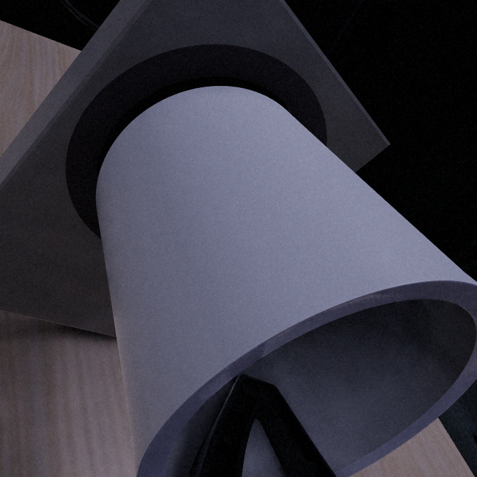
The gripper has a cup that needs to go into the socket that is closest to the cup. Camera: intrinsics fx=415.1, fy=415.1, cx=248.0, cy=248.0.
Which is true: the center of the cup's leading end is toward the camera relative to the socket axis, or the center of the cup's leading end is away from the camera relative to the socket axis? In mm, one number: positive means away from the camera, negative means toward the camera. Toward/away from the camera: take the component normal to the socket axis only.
-7

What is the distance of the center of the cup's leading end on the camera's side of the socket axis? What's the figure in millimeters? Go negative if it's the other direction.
+7

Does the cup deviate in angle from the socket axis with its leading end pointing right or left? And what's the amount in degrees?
left, 4.9 deg

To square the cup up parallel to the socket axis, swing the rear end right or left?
left

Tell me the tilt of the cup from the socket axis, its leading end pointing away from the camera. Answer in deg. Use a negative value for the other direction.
+7.0

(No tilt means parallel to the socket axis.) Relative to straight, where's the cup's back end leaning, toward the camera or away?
It's leaning toward the camera.
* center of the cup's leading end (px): (211, 196)
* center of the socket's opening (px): (206, 177)
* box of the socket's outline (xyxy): [97, 76, 303, 248]
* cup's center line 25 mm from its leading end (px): (232, 235)
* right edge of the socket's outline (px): (303, 142)
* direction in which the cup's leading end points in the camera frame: [-0.35, -0.62, 0.70]
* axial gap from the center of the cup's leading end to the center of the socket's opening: 19 mm
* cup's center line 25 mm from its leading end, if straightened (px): (229, 244)
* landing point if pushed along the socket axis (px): (200, 165)
